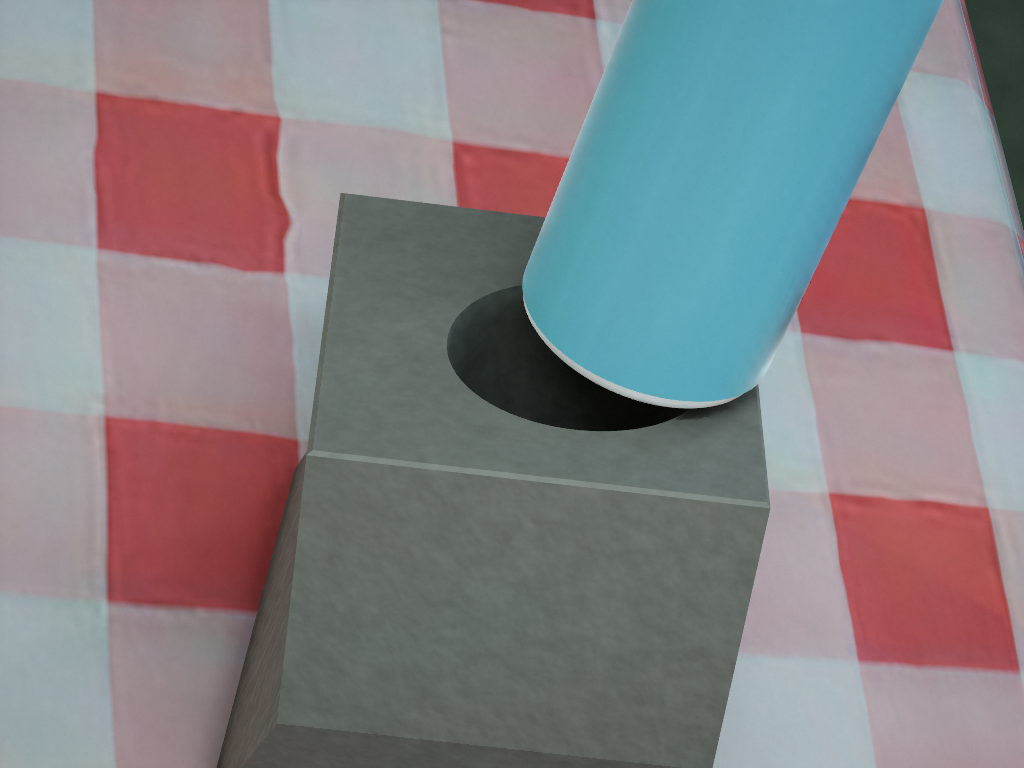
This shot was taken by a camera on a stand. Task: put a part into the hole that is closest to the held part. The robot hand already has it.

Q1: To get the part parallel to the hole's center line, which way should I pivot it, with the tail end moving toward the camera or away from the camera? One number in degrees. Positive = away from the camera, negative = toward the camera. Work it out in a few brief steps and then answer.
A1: If it were straight, the part would be seen about 58° from end-on
It's seen about 56° from end-on
Its tail end leans 58 - 56 = 2° toward the camera, so its leading end points away from the camera
Answer: +2

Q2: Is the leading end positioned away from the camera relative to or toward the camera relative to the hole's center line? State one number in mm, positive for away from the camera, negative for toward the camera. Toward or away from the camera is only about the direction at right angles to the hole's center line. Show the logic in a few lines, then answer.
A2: Leading end at (639, 331), hole at (576, 355)
Gap along the axis ≈ 6.1 mm
Pushed straight in, it lands at (633, 361)
Its miss has a component of 4.5 px away from the camera
Scale that way ≈ 3.12 px/mm
Offset = 4.5 / 3.12 = 1.4 mm
Answer: +1.4

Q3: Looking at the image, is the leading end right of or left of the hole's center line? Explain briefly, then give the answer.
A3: Leading end at (639, 331), hole at (576, 355)
Gap along the axis ≈ 6.1 mm
Pushed straight in, it lands at (633, 361)
Its miss has a component of 57.1 px right
Scale that way ≈ 5.74 px/mm
Offset = 57.1 / 5.74 = 9.9 mm
Answer: right

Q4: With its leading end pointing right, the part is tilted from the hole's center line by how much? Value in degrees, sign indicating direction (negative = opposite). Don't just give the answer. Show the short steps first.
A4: Leading end at (639, 331)
50 mm back along its center line: (740, 99)
If it were straight, that would be at (686, 77)
The difference has a component of 57.3 px right
At about 6.13 px/mm, that's 57.3 / 6.13 = 9.3 mm
Its tail end leans asin(9.3 / 50) = 11° that way, so its leading end points left
Answer: -11

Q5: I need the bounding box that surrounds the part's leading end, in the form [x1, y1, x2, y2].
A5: [521, 253, 755, 414]

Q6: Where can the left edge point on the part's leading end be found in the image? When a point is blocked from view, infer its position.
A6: (522, 291)

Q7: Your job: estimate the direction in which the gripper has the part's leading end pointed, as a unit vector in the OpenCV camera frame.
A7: [-0.30, 0.75, 0.59]

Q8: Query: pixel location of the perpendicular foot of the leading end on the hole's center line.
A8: (581, 326)
